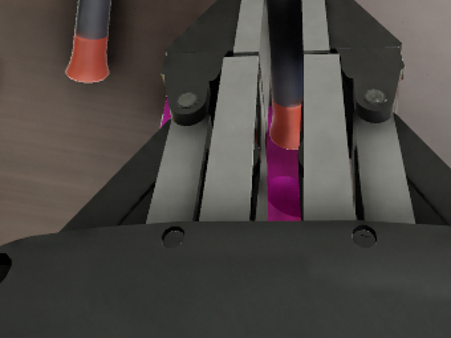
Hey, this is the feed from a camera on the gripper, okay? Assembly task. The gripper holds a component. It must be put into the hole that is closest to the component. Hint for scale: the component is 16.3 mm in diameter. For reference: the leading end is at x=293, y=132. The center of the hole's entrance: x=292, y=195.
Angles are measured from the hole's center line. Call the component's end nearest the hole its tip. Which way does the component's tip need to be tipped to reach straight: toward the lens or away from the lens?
Toward the lens, by 16°.
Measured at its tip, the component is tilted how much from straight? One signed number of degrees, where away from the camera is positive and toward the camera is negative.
+16°
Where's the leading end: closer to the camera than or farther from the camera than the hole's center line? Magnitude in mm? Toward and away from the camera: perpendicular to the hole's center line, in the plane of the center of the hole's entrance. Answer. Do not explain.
farther, 17.4 mm
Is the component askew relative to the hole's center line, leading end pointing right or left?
right
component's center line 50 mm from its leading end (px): x=285, y=10
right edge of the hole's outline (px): x=319, y=206
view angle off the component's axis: 44 deg
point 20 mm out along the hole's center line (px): x=309, y=143
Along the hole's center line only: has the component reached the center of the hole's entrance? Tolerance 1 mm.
no
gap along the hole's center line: 10.8 mm
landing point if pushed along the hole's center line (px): x=284, y=158
